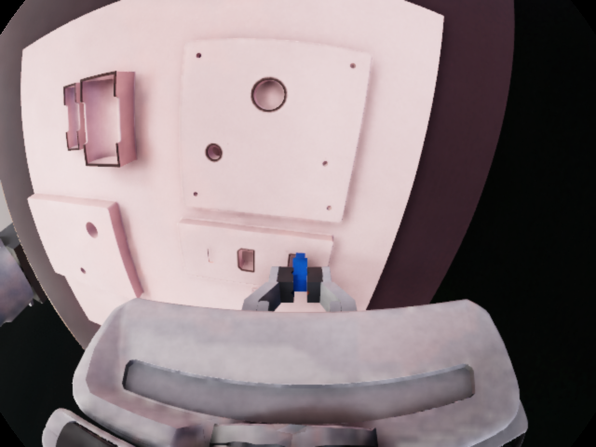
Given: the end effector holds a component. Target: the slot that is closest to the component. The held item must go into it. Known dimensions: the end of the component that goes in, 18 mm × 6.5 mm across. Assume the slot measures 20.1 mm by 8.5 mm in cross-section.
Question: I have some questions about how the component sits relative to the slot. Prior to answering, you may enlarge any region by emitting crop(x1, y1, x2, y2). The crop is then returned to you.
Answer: crop(260, 210, 360, 310)
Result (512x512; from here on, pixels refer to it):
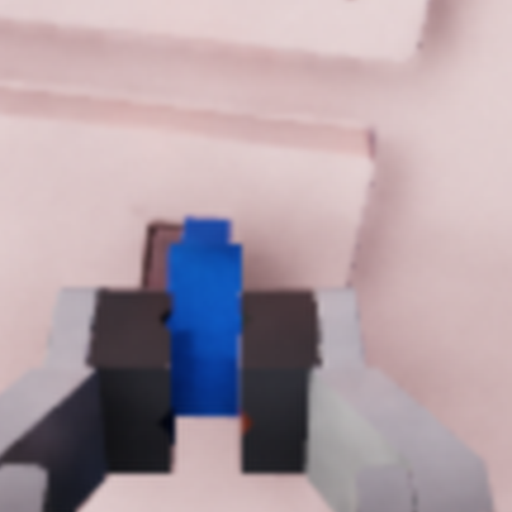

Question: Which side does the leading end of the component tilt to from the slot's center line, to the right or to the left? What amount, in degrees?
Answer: 1 deg right

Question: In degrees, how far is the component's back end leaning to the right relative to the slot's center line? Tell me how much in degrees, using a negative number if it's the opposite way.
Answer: -1

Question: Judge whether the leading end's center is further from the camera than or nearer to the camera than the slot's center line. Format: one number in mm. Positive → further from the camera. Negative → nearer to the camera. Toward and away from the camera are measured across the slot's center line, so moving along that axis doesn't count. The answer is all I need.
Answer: -9.4

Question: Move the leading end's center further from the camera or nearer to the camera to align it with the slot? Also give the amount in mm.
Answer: 9.4 mm further
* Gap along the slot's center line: 8.4 mm
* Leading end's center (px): (208, 272)
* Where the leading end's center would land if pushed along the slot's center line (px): (208, 235)

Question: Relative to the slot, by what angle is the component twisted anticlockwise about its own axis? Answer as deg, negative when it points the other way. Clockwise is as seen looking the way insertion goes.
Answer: 8
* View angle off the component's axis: 34 deg
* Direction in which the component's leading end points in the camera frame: [0.03, -0.41, 0.91]
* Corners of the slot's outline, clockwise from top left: (154, 228), (213, 234), (197, 339), (141, 334)

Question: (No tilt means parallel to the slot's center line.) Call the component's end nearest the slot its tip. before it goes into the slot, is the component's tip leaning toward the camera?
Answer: no

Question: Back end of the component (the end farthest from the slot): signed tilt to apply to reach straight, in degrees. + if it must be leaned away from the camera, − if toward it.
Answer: 5°
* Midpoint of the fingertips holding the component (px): (208, 322)

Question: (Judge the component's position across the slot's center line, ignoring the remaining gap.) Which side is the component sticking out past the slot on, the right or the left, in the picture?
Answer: right

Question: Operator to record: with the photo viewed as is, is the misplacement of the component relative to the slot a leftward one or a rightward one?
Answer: Rightward
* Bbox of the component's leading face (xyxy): [183, 216, 231, 324]
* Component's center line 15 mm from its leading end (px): (205, 337)
